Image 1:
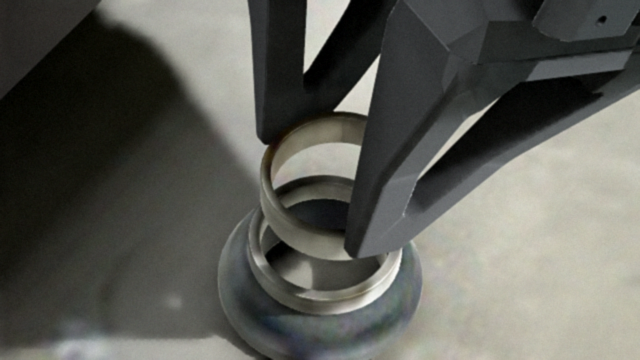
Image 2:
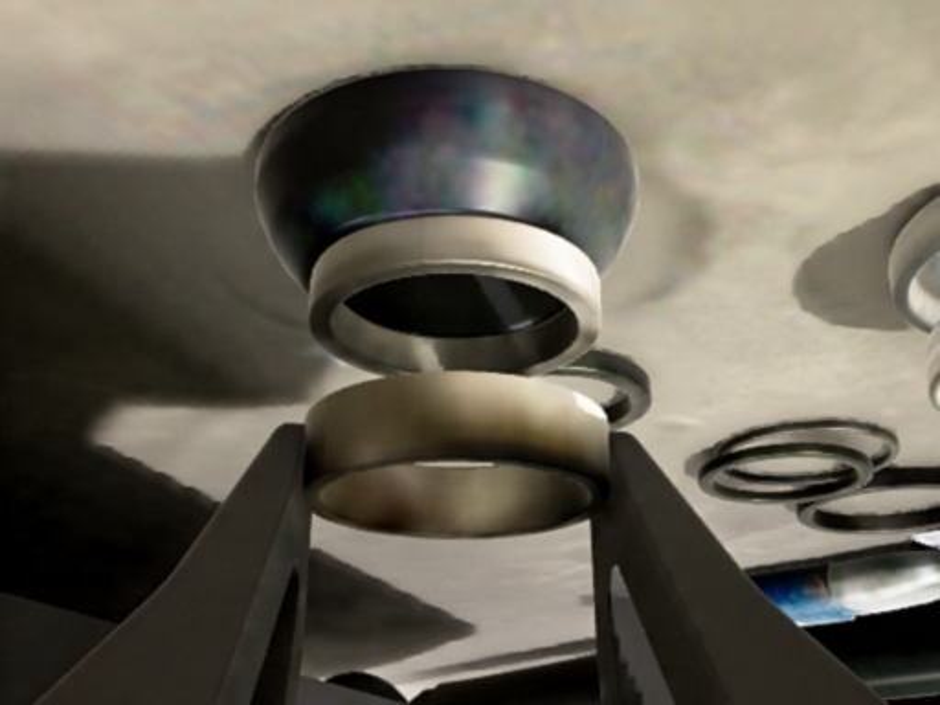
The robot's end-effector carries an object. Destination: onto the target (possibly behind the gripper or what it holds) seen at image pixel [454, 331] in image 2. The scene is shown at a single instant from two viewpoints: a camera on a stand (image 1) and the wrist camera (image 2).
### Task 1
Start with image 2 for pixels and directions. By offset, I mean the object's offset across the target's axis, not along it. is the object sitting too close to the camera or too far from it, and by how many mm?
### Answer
too close to the camera, 3 mm
